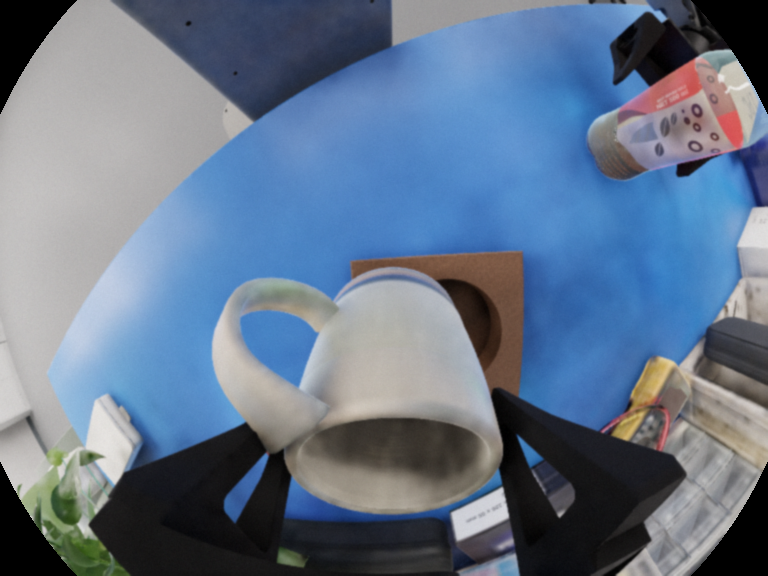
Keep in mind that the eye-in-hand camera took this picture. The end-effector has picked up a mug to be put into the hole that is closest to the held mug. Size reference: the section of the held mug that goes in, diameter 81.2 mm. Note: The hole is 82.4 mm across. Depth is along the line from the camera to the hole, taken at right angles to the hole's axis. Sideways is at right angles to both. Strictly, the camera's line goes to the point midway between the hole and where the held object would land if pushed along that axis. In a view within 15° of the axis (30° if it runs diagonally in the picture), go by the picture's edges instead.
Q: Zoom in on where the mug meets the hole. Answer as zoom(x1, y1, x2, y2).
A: zoom(170, 160, 560, 550)
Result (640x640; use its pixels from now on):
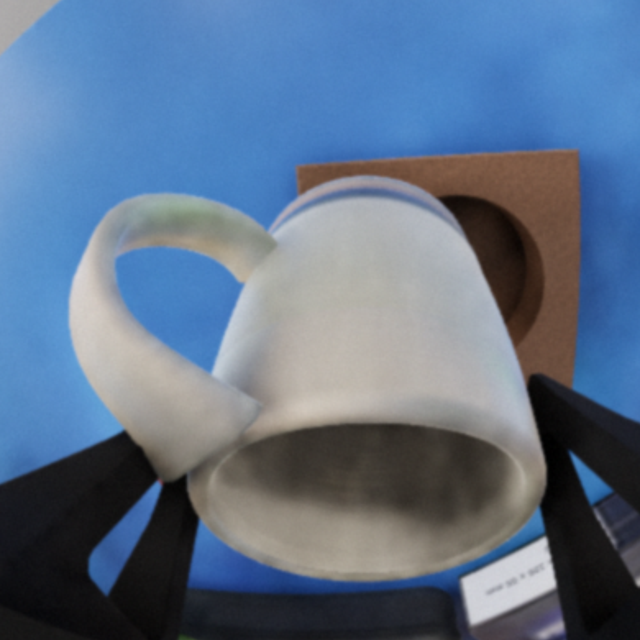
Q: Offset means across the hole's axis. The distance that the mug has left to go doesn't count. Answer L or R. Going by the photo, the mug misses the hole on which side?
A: L
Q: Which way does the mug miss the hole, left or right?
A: left
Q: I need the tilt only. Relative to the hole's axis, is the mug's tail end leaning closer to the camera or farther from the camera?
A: Farther
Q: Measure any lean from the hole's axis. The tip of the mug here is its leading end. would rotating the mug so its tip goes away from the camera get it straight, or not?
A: yes
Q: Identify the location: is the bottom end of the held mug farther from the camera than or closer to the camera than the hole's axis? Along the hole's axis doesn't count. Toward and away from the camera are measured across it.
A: Closer
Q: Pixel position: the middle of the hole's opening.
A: (455, 290)
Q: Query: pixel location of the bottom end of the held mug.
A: (365, 279)
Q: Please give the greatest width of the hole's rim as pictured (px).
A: 188 px
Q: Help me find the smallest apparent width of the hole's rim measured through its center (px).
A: 177 px
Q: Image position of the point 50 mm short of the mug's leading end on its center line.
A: (369, 365)
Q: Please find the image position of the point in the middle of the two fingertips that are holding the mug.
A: (367, 407)
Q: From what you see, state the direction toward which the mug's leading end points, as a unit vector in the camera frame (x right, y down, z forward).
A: [0.01, -0.36, 0.93]
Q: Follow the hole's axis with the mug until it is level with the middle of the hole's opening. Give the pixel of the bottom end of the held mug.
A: (365, 264)
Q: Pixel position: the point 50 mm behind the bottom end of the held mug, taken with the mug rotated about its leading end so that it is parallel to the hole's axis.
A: (364, 326)
